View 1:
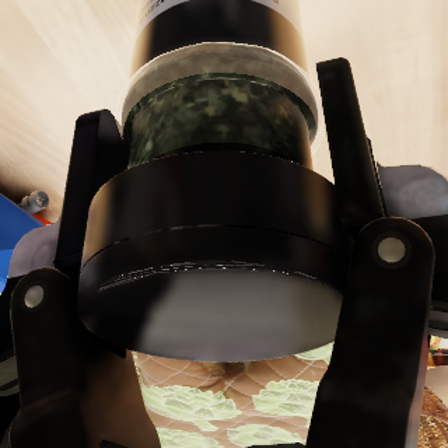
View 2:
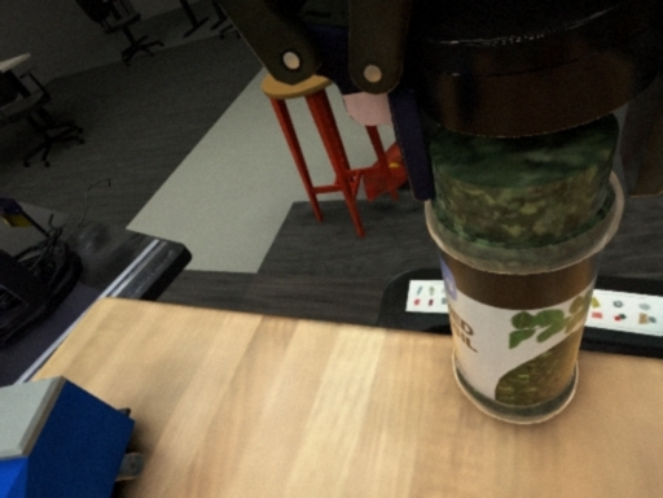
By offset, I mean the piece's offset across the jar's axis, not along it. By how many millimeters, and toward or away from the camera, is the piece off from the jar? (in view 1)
9 mm toward the camera.
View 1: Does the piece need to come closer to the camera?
No.
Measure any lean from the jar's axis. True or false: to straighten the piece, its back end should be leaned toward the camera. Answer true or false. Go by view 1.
true
